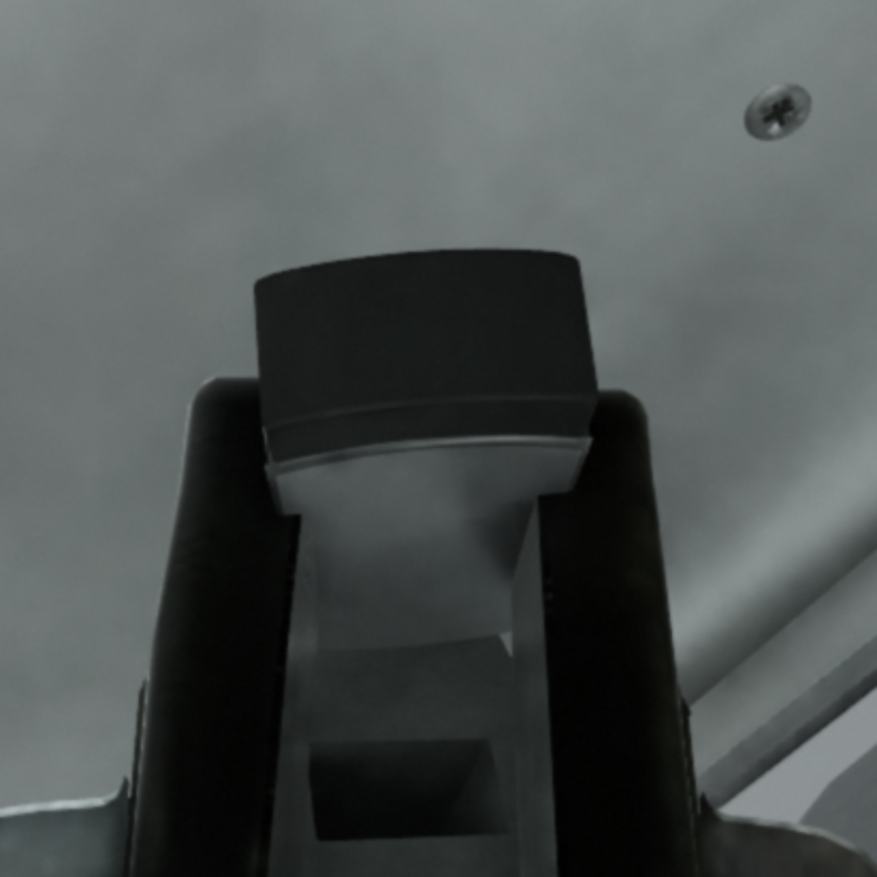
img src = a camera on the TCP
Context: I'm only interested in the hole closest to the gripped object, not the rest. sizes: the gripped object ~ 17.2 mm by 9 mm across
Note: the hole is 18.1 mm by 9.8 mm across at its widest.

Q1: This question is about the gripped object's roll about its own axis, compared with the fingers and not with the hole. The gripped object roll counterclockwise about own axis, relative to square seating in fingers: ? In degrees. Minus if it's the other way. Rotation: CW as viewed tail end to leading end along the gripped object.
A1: 7
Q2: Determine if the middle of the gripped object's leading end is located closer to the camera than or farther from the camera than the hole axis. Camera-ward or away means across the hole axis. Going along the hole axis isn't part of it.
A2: farther
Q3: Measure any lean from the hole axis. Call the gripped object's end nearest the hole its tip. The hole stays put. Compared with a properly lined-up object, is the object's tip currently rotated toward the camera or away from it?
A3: The tip is rotated 27° away from the camera.
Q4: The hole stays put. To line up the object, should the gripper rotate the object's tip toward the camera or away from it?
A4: Rotate the tip 27° toward the camera.
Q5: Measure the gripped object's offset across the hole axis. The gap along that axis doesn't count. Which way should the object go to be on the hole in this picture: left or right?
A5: right
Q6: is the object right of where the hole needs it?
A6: no
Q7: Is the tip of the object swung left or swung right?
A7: It's swung right.
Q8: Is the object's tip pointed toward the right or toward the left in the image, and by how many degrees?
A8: Toward the right, 3°
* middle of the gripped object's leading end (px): (409, 593)
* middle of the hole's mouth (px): (406, 787)
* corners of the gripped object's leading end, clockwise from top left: (314, 548), (493, 533), (505, 638), (322, 655)
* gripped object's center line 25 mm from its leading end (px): (414, 506)
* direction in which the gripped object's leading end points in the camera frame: [-0.04, 0.38, 0.93]
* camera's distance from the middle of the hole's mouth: 14.3 cm
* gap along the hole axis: 22.5 mm
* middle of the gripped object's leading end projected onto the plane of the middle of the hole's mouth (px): (351, 736)
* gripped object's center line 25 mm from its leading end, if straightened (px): (493, 386)
